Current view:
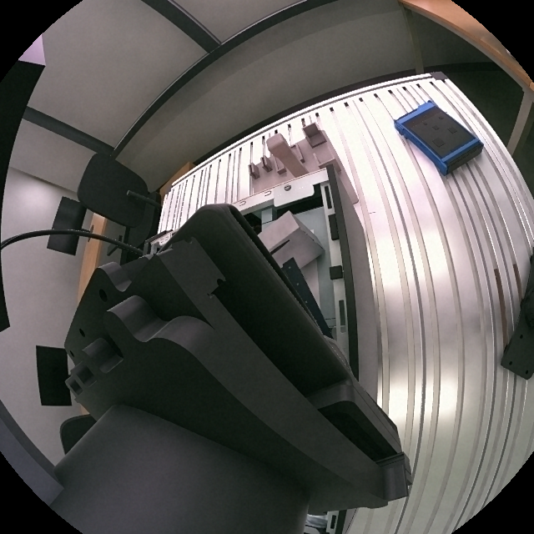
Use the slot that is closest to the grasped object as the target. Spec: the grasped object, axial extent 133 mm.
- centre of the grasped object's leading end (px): (277, 268)
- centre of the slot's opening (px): (273, 251)
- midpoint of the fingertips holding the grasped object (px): (315, 356)
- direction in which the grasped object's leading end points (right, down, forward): [-0.35, -0.81, 0.47]
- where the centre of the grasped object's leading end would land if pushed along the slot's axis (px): (272, 256)
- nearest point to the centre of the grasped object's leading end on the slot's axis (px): (279, 263)
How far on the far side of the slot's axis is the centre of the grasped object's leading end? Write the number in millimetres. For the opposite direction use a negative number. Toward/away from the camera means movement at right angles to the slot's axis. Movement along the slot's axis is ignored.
6.2
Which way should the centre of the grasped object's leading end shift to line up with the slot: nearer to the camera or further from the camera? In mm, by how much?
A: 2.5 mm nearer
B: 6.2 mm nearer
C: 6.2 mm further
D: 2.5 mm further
B
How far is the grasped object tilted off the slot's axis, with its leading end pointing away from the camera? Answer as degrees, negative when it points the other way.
-0.2
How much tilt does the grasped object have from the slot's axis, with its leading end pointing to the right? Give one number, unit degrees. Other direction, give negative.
0.6
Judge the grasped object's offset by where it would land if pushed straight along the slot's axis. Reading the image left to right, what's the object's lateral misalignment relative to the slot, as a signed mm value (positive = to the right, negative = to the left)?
-2.4 mm
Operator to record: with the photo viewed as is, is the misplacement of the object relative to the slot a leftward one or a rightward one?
Leftward
